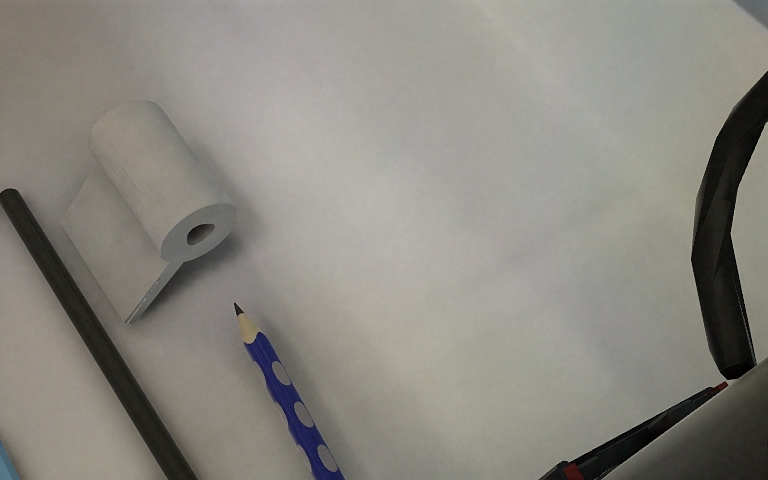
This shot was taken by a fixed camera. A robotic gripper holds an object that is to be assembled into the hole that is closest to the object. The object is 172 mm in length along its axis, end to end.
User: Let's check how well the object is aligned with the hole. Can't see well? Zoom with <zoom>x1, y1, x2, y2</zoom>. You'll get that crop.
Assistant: <zoom>80, 120, 320, 360</zoom>
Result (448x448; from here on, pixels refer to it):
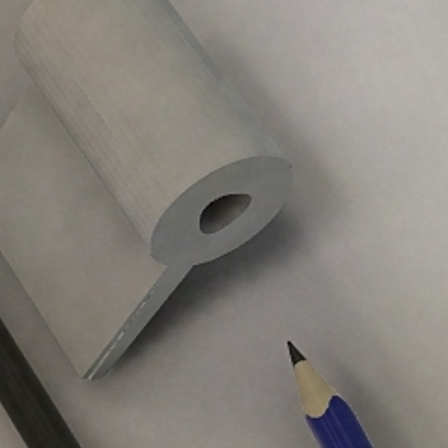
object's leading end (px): [288, 341]
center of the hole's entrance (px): [223, 212]
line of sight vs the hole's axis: 62°
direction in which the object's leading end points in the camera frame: [-0.50, -0.74, 0.45]
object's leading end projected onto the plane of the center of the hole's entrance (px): [219, 243]
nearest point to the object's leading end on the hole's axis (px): [294, 312]
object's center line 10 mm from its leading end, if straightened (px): [322, 389]
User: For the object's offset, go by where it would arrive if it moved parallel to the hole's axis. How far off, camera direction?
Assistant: 7.9 mm too far from the camera.
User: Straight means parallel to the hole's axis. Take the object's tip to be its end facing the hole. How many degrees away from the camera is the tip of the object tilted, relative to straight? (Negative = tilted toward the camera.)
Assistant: 5°
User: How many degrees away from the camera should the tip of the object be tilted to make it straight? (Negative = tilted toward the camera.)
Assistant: -5°
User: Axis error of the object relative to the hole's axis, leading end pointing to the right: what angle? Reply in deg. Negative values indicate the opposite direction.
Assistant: 6
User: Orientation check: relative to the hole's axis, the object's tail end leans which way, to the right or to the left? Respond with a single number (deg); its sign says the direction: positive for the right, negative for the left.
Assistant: -6
